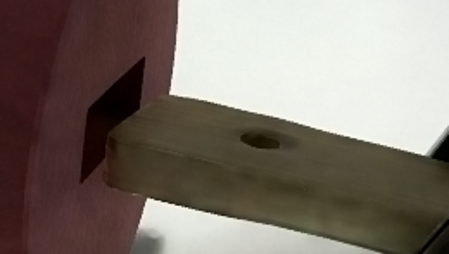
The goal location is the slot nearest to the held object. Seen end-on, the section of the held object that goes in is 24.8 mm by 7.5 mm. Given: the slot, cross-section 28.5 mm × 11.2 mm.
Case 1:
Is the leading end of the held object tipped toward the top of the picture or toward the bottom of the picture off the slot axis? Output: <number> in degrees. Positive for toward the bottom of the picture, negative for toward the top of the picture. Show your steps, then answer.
Leading end at (130, 135)
30 mm back along its center line: (332, 182)
If it were straight, that would be at (334, 178)
The difference has a component of 4.1 px toward the bottom of the picture
At about 7.27 px/mm, that's 4.1 / 7.27 = 0.6 mm
Its tail end leans asin(0.6 / 30) = 1° that way, so its leading end points toward the top of the picture
So: -1
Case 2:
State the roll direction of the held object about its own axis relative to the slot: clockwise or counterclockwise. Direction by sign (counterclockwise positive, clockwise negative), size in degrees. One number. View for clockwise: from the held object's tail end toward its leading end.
-1
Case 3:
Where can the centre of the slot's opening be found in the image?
(114, 115)
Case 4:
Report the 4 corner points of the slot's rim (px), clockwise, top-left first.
(86, 109), (145, 53), (138, 121), (79, 186)
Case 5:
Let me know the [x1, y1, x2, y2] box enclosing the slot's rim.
[79, 53, 145, 186]
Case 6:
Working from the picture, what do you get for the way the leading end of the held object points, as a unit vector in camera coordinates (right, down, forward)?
[-0.91, -0.16, 0.39]
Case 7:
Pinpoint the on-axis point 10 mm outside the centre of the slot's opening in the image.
(180, 129)
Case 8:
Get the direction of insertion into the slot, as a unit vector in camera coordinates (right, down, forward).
[-0.94, -0.16, 0.31]
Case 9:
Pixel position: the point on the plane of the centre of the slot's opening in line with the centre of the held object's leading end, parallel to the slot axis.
(115, 132)
